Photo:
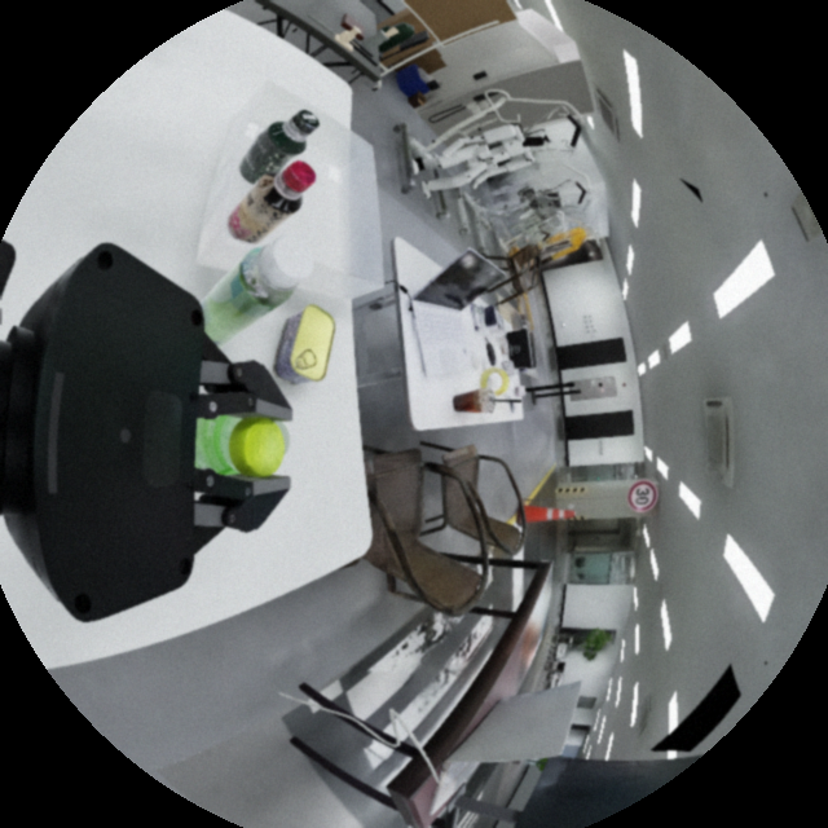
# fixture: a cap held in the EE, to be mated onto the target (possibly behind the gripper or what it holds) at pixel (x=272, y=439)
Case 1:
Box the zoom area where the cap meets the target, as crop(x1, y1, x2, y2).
crop(130, 360, 300, 530)
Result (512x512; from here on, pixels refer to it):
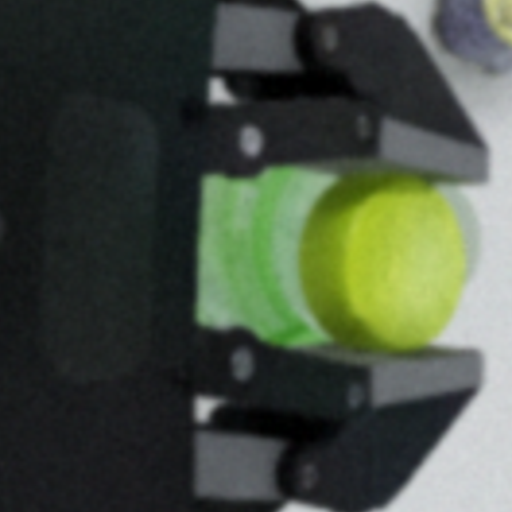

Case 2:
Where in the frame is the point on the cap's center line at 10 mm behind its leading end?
(404, 262)

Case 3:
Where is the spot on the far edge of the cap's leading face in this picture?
(426, 257)

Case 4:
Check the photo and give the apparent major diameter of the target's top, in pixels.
131 px

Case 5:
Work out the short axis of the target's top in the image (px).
108 px

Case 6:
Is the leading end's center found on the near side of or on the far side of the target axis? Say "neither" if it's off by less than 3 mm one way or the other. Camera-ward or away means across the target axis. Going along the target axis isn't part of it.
near side

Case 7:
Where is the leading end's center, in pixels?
(366, 261)

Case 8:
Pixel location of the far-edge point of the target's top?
(481, 236)

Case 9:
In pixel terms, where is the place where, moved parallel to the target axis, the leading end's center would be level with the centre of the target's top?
(331, 262)

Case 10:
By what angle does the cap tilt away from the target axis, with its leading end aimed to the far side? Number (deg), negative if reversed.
-15

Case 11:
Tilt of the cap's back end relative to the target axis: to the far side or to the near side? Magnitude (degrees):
far side, 15 deg

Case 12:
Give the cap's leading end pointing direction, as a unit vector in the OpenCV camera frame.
[-0.95, 0.05, 0.32]

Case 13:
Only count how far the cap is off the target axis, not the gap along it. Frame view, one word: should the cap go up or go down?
up

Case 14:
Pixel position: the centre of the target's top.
(428, 239)
